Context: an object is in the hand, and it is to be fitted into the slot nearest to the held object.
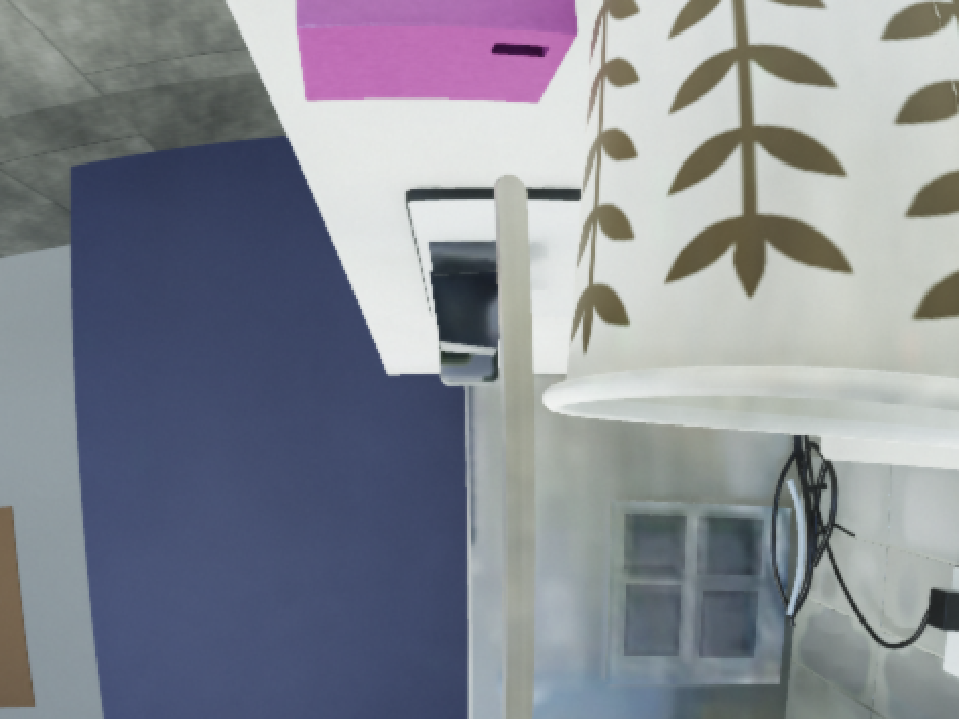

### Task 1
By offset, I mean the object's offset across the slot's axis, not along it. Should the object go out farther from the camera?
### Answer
No

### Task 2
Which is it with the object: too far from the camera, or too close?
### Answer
Too far from the camera, 2.0 mm.

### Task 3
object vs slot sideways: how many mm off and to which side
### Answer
3.2 mm, left

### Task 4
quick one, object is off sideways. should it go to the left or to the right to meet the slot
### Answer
to the right

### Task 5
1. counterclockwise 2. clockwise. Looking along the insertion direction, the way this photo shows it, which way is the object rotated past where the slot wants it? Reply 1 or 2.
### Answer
2
